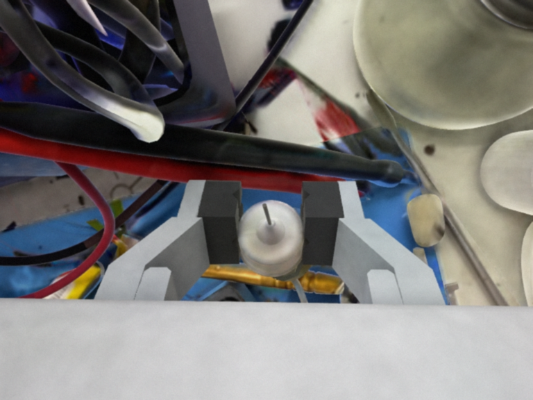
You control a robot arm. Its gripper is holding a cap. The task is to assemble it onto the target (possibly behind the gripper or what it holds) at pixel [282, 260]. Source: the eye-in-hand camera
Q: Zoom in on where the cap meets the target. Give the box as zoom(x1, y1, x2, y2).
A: zoom(140, 130, 380, 370)
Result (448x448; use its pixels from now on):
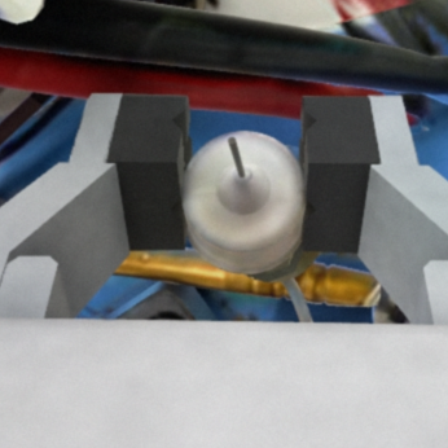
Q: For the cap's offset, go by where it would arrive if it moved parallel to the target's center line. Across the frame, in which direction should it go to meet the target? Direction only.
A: right
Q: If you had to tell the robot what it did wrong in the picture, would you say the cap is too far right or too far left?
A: I'd say it's too far left.
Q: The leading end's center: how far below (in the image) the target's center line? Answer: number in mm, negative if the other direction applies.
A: -9
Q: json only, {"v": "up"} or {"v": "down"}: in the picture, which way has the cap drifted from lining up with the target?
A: {"v": "up"}
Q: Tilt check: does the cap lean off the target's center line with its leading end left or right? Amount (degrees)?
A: Left, 5°
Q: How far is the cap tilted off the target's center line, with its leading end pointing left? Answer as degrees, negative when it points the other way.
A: 5
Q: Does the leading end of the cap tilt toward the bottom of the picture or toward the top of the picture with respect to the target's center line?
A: Down
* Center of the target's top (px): (265, 244)
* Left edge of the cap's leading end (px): (182, 207)
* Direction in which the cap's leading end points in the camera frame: [0.03, 0.35, 0.94]
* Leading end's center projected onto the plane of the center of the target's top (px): (254, 194)
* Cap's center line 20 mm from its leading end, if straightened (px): (227, 242)
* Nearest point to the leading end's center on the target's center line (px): (258, 266)
